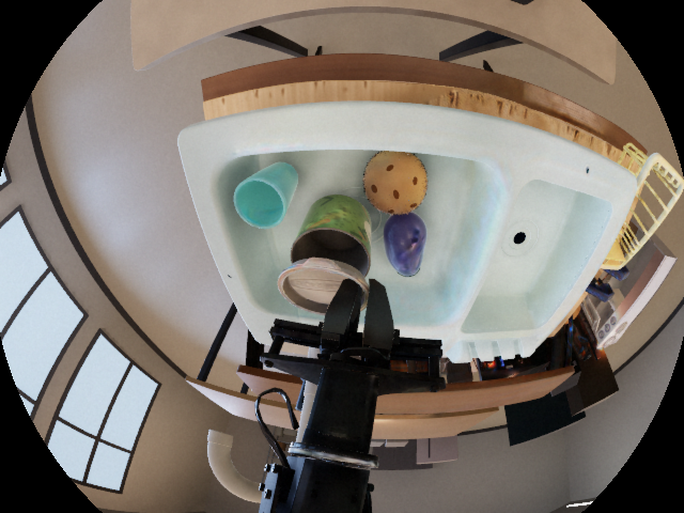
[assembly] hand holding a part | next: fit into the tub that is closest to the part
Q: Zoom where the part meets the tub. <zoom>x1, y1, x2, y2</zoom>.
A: <zoom>250, 200, 400, 350</zoom>
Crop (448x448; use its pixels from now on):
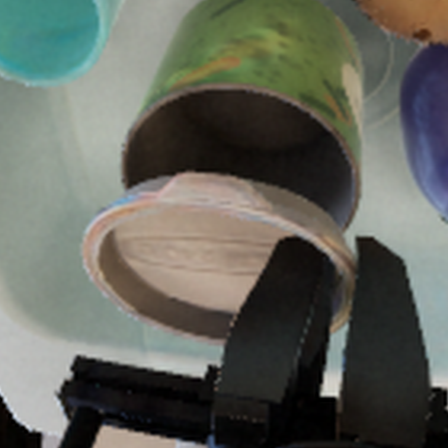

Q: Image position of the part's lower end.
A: (226, 248)

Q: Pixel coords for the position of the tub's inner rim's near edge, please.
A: (260, 92)

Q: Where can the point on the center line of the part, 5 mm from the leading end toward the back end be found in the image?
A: (222, 266)

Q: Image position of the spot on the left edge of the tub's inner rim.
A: (126, 159)

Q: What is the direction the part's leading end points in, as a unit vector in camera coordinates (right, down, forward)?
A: [0.13, -0.75, 0.65]

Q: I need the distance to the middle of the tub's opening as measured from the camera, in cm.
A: 18.5 cm

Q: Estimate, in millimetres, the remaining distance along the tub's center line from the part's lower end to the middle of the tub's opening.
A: 22.1 mm

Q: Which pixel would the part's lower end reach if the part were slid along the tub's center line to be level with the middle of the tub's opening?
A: (240, 187)

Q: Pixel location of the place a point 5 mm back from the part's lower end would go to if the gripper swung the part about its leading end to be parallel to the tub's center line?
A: (222, 264)

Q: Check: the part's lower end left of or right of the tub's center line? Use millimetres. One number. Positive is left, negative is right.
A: -0.7

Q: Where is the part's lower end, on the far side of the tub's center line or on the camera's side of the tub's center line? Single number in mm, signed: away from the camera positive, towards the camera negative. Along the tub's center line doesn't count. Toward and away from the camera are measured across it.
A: 0.2

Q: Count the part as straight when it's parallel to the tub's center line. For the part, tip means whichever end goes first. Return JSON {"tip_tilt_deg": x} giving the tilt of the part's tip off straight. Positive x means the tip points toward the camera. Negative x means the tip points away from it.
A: {"tip_tilt_deg": 10}

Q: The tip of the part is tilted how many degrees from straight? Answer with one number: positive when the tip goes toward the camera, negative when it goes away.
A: +10°
